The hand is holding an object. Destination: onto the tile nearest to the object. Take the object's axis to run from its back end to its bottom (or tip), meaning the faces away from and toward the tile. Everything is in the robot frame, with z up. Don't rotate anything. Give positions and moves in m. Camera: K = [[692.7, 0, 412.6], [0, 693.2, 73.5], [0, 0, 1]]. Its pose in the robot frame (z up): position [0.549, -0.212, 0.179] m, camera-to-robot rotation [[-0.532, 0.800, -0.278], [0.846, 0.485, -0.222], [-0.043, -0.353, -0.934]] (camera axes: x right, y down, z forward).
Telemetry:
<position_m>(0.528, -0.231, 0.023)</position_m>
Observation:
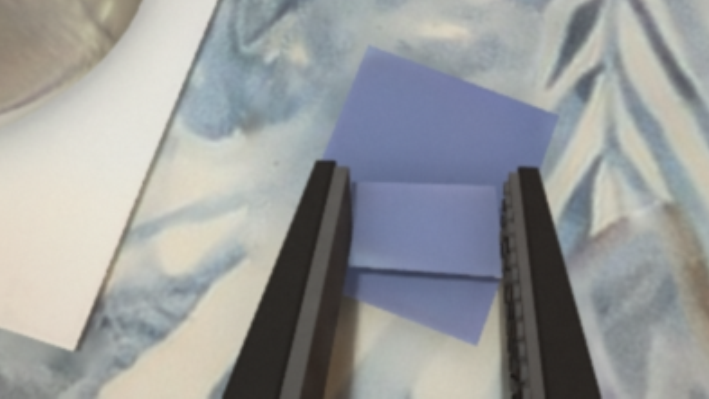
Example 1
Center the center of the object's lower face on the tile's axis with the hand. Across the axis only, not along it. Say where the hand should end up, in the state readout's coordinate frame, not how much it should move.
(0.518, -0.239, 0.023)
